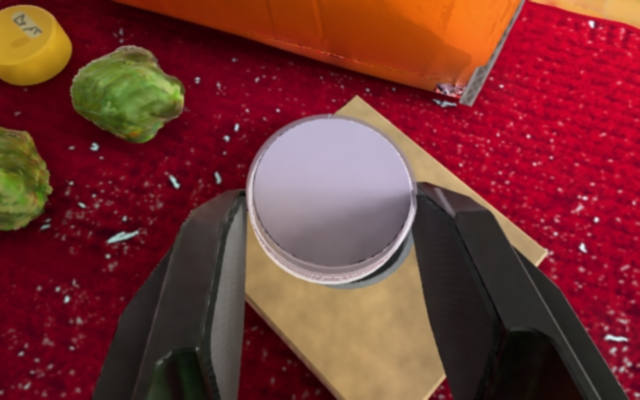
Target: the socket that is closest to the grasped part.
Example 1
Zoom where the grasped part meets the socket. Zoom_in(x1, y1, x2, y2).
zoom_in(170, 90, 480, 400)
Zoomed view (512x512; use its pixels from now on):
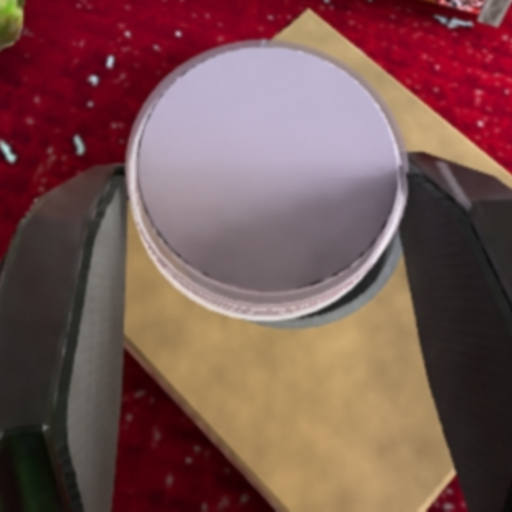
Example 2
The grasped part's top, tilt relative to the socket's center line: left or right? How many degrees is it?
1° right
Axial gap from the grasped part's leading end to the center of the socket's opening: 28.2 mm
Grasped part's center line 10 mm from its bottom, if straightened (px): (265, 166)
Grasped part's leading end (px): (262, 194)
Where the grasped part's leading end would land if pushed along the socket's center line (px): (255, 252)
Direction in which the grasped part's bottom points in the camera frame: [-0.04, 0.34, 0.94]
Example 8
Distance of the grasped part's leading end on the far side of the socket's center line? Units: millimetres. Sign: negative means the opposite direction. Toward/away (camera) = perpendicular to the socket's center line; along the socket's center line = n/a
-9.2
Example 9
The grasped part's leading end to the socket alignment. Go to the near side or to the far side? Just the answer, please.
Far side
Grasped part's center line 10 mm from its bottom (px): (266, 170)
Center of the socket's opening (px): (288, 210)
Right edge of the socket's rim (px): (396, 229)
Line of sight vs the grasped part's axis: 19°
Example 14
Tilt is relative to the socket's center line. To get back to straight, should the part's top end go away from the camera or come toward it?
Away
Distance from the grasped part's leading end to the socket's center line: 10.4 mm
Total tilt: 3°
